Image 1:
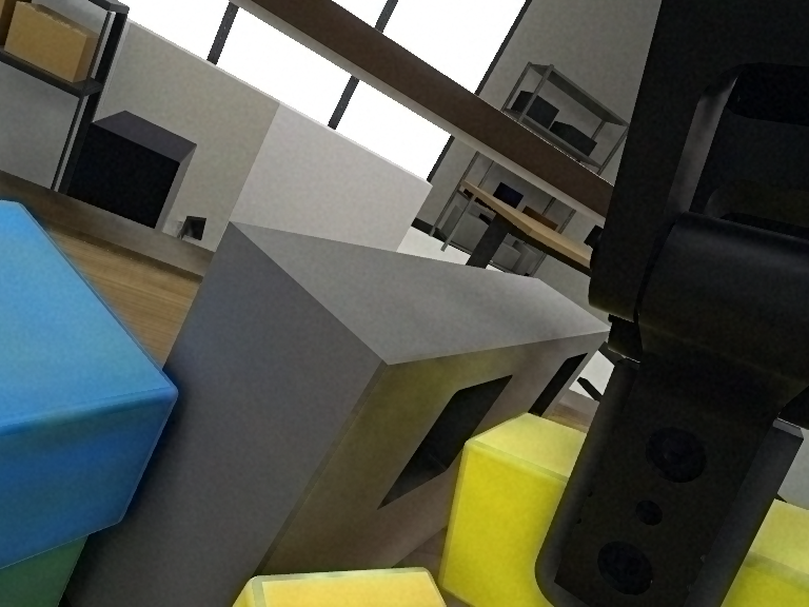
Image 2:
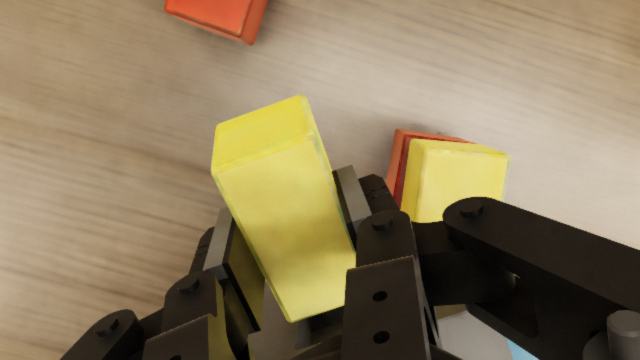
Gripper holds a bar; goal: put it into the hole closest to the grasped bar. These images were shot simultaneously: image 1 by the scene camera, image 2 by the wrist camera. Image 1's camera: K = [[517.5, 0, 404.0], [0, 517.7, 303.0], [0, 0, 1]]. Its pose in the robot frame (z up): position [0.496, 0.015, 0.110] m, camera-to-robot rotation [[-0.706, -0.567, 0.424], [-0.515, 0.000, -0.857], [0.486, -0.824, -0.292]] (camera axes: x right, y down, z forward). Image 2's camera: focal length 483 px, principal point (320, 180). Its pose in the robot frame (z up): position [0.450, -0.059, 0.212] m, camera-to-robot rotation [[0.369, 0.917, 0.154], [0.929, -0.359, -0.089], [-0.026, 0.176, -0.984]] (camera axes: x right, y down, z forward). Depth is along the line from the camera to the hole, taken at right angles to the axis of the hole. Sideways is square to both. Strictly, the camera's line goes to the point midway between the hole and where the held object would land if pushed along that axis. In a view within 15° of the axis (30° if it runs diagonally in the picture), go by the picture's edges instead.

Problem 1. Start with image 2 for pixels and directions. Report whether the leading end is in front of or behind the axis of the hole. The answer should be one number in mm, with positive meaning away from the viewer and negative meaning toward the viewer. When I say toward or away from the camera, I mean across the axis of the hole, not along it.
4.4

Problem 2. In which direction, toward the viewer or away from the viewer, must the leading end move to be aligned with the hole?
toward

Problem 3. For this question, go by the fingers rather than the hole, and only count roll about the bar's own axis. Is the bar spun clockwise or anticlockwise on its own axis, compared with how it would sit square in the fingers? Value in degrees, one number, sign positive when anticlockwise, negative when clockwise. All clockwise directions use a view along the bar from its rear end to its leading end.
1

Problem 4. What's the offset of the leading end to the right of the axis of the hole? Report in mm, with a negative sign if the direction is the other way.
-0.4

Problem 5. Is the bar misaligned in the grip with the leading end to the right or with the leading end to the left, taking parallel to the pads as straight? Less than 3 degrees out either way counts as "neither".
neither

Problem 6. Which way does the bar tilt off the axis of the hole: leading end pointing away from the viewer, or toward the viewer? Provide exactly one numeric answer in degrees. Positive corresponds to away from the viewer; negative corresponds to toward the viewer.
22

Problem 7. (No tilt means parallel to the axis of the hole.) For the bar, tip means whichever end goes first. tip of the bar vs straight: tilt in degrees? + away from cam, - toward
+22°

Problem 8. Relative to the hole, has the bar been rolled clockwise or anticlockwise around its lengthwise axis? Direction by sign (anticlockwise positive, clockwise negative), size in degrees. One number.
2
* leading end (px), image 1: (482, 489)
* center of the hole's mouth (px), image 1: (450, 437)
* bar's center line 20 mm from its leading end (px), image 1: (579, 533)
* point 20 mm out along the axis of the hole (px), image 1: (526, 507)
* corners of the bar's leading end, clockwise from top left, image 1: (461, 438), (522, 409), (498, 528), (433, 586)
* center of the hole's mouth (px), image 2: (339, 314)
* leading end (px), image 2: (325, 280)
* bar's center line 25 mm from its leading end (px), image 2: (302, 226)
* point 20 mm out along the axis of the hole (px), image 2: (318, 261)
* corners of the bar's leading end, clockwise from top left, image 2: (282, 266), (357, 241), (375, 297), (288, 326)
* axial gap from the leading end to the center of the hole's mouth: 11.2 mm
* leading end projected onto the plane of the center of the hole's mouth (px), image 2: (336, 309)
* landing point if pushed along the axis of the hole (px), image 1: (442, 451)

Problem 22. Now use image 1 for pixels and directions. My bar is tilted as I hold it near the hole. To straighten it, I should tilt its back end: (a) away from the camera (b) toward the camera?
a

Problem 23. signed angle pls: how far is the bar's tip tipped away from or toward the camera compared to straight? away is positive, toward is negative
+13°

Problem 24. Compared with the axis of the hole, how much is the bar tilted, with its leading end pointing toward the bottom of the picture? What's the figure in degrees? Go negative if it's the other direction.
19
